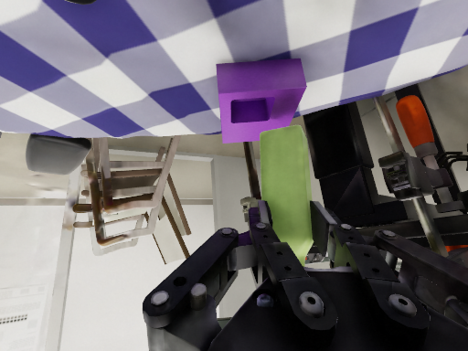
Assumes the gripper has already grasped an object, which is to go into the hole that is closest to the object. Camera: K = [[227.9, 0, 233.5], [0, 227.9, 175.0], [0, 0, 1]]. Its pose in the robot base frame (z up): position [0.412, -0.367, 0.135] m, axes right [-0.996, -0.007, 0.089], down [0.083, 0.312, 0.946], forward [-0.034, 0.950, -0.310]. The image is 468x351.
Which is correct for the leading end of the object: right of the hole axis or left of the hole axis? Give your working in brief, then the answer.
Leading end at x=283, y=134, hole at x=251, y=111
Gap along the axis ≈ 24.2 mm
Pushed straight in, it lands at x=279, y=108
Its miss has a component of 27.9 px right
Scale that way ≈ 1.22 px/mm
Offset = 27.9 / 1.22 = 22.9 mm
So: Right
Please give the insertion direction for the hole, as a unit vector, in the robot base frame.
[0.00, 0.00, -1.00]
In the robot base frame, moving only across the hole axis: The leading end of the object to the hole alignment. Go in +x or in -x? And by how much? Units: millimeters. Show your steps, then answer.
Move right ≈ -22.8 mm, along [-0.98, -0.22, 0.00]
Move away from the camera ≈ -4.0 mm, along [-0.22, 0.98, 0.00]
x: -22.8 × -0.98 + -4.0 × -0.22 = 23.2 mm
So: +x, 23.2 mm
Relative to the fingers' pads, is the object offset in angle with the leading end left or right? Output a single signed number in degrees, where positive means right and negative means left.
-1
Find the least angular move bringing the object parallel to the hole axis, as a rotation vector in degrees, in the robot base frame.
[5, -5, 0]
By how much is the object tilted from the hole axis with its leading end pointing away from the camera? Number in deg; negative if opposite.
-4
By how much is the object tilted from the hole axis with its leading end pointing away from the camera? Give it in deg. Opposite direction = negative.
-4
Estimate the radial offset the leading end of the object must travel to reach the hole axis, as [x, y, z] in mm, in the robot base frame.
[23.1, 1.2, 0.0]
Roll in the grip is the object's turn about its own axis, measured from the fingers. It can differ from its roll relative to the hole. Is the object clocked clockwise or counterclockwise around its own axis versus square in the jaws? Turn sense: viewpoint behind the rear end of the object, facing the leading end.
Counterclockwise
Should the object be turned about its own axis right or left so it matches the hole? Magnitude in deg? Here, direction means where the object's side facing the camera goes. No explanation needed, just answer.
Right, 27 degrees
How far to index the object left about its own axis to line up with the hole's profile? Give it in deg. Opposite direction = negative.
-27
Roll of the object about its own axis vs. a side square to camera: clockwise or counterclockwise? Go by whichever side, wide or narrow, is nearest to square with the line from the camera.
Counterclockwise
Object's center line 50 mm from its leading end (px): x=287, y=196
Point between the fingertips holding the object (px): x=286, y=213
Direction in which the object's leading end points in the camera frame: [-0.01, -0.98, 0.22]
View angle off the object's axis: 68 degrees
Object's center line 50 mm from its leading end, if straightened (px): x=294, y=195
